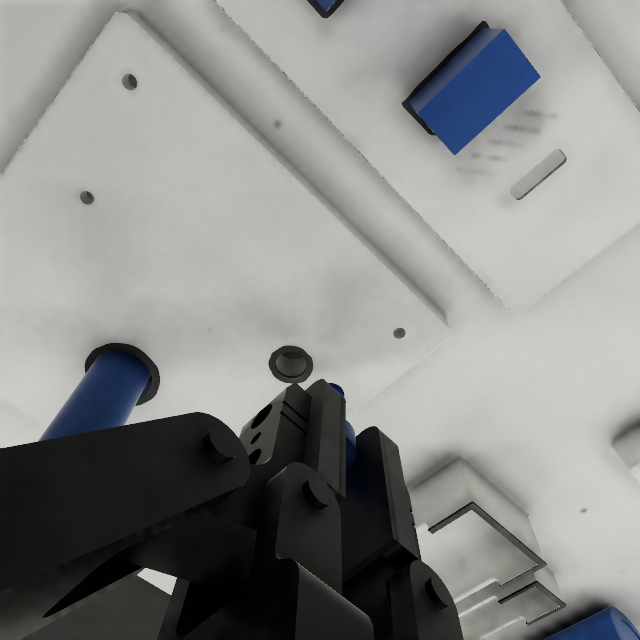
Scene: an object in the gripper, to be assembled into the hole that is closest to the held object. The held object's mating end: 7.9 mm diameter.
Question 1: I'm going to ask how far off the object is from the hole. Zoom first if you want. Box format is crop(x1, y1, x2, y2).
crop(220, 300, 420, 500)
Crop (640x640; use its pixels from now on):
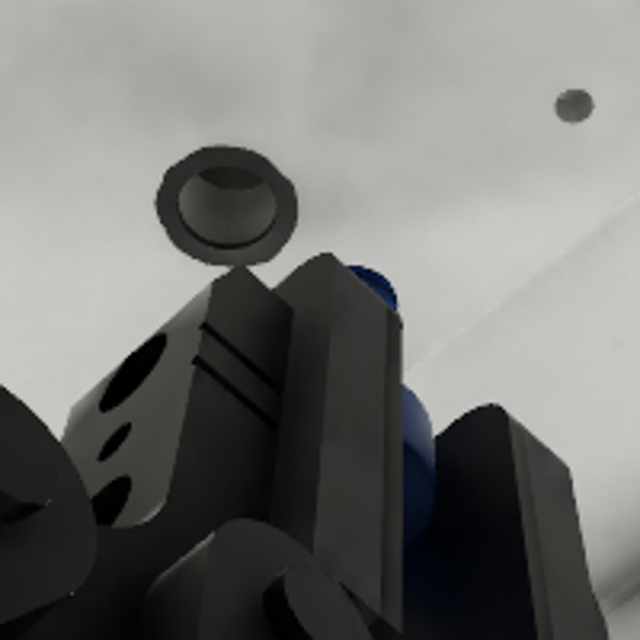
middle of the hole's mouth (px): [226, 208]
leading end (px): [351, 302]
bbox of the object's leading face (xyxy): [304, 260, 398, 343]
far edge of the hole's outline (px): [224, 249]
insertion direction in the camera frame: [0.02, -0.47, 0.88]
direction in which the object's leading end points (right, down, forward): [0.02, -0.37, 0.93]
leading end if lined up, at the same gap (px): [218, 277]
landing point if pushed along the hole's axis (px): [352, 232]
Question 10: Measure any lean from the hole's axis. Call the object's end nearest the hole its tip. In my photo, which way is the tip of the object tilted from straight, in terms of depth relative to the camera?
Away from the camera
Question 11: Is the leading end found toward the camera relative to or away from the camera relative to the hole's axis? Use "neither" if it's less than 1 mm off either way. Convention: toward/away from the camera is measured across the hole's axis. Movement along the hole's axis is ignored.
away
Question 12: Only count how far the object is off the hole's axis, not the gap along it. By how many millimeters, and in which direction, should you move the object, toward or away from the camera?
1.6 mm toward the camera
